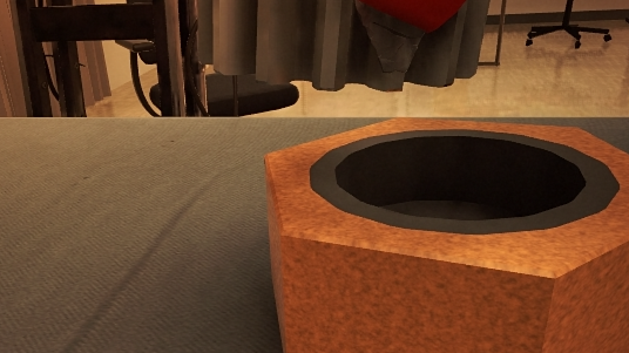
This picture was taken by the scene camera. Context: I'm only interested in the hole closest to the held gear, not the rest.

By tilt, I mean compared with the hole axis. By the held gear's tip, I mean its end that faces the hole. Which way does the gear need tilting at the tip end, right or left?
Right

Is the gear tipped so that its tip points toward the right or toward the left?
Its tip points toward the left.

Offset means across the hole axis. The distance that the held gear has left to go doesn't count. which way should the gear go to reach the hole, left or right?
right

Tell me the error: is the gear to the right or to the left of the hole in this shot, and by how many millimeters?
To the left, 21 millimeters

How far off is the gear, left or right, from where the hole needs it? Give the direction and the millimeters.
21 mm left

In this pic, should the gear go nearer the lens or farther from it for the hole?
Farther

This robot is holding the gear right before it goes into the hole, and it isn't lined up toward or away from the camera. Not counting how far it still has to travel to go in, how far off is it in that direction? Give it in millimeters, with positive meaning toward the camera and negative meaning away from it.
+17 mm
